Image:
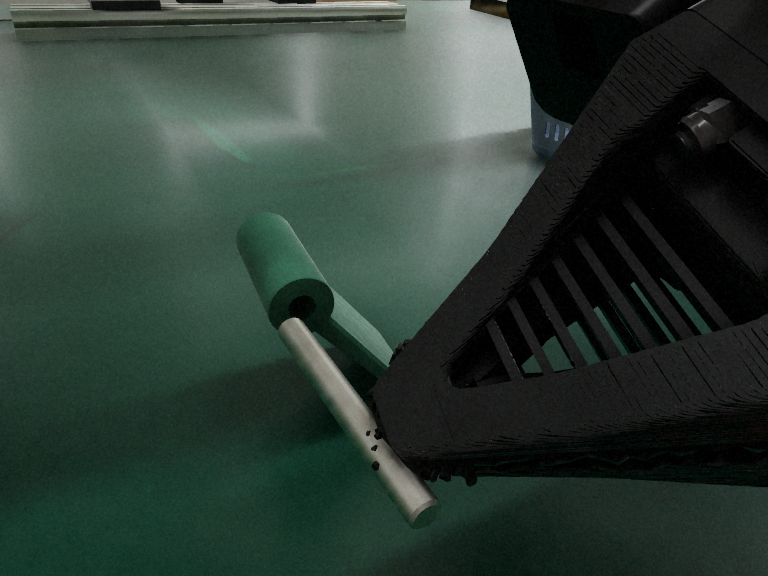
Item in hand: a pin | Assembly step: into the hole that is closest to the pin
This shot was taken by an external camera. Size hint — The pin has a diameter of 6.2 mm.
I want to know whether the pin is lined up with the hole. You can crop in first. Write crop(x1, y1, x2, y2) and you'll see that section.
crop(240, 260, 380, 400)
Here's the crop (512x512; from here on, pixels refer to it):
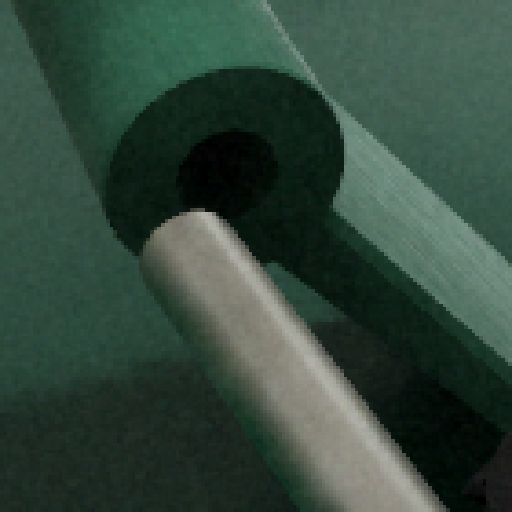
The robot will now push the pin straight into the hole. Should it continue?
No. Swing the pin's rear end 6° to the left and 5° toward the viewer, pivoting on its leading end. Shift the pin 4.6 mm to the right and 3.4 mm away from the viewer. Then slide it straight in.
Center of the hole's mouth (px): [227, 175]
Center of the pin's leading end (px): [182, 248]
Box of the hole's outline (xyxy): [176, 130, 278, 219]
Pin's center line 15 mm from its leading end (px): [287, 393]
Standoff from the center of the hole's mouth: 9.4 mm
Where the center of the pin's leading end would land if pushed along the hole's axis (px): [144, 169]
